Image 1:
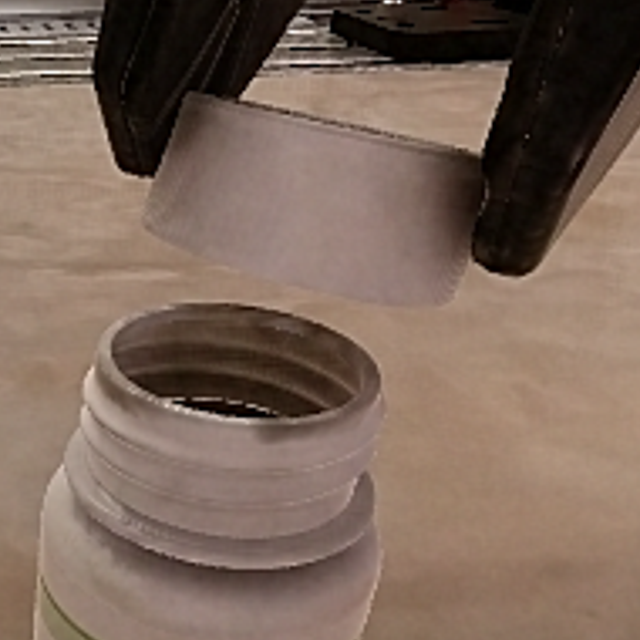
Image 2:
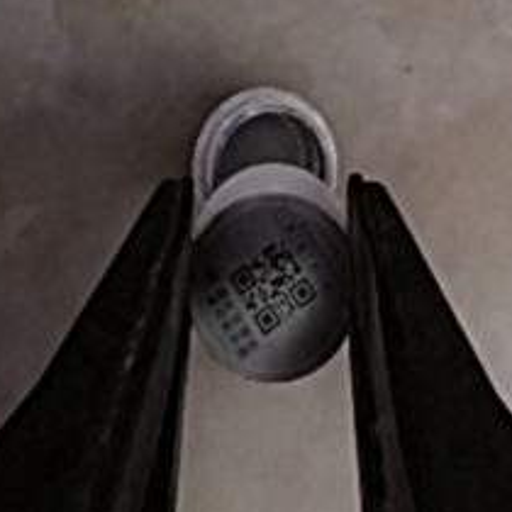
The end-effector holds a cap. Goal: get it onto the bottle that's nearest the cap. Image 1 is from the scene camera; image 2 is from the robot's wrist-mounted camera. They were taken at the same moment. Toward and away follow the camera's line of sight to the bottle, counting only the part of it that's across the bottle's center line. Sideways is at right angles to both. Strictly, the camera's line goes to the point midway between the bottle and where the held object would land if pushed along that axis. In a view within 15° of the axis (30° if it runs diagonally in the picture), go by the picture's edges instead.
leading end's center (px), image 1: (289, 258)
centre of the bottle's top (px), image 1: (234, 355)
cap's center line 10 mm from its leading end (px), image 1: (331, 140)
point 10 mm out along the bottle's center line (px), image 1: (255, 236)
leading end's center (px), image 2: (274, 250)
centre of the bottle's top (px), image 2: (273, 171)
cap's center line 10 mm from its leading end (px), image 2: (273, 281)
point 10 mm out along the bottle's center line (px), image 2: (278, 175)
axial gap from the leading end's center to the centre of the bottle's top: 4.6 mm
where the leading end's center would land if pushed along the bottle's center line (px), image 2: (271, 244)
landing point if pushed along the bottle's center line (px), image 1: (279, 308)
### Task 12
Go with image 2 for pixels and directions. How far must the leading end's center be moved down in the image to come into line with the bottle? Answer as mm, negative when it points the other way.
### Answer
-11.1
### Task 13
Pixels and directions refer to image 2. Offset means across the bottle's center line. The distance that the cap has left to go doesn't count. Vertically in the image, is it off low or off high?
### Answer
Low
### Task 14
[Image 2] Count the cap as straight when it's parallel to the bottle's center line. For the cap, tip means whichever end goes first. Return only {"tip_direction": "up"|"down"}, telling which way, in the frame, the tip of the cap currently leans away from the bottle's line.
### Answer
{"tip_direction": "up"}
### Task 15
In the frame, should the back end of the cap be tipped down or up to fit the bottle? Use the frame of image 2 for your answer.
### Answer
up
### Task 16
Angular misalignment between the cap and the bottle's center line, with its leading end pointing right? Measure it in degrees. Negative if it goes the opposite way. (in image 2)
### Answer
6
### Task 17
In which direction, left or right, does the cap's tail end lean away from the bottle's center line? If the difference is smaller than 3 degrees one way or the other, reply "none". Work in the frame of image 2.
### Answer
left
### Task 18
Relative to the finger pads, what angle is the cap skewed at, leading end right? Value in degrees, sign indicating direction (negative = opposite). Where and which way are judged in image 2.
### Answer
0
